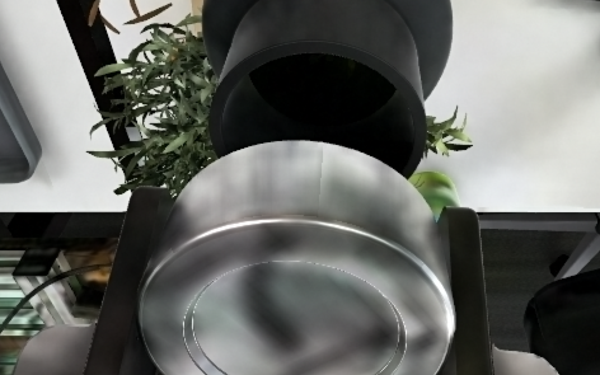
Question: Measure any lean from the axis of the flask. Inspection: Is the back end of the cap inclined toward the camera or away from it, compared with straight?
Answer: The back end is inclined 7° toward the camera.
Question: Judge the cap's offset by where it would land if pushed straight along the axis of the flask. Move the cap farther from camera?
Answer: No
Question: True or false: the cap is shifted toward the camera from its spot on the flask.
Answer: False
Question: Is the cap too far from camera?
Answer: Yes
